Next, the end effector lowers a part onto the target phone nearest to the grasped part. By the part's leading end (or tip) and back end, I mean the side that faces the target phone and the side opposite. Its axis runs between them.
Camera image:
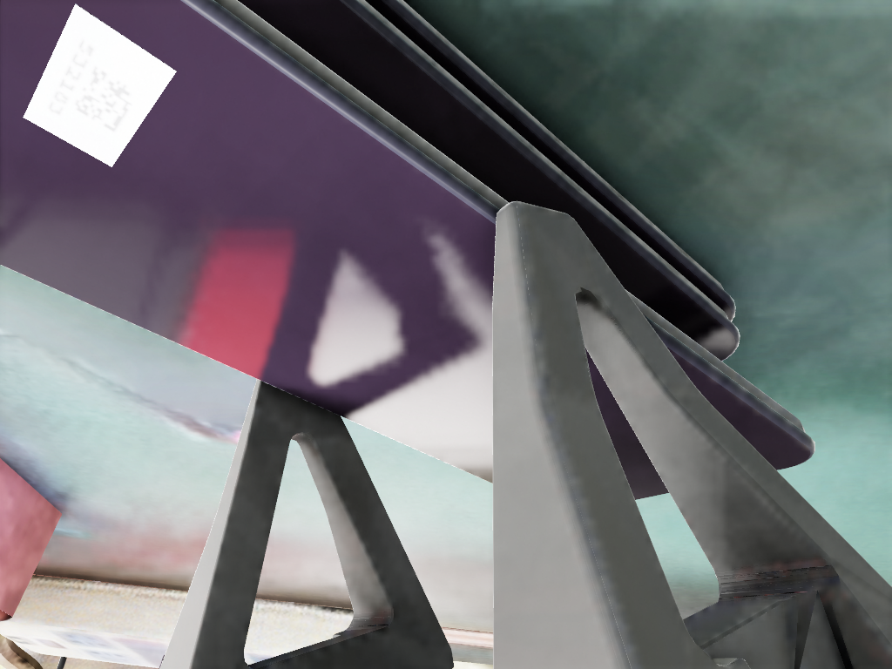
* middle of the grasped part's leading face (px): (432,321)
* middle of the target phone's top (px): (384,240)
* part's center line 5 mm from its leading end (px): (429,342)
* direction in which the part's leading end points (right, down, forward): [0.12, -0.84, 0.53]
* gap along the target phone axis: 21 mm
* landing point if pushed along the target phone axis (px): (444,248)

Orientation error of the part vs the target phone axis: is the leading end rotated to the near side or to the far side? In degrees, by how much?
6° to the near side

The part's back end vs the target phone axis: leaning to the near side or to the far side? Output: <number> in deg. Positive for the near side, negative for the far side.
-6

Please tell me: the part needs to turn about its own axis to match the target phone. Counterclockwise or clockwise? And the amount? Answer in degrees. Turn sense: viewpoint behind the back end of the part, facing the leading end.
1° counterclockwise

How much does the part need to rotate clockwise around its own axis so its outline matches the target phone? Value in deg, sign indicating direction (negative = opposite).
-1

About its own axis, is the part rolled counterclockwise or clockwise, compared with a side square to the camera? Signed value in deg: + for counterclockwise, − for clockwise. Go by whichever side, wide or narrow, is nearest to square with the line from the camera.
-35
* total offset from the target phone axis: 13 mm
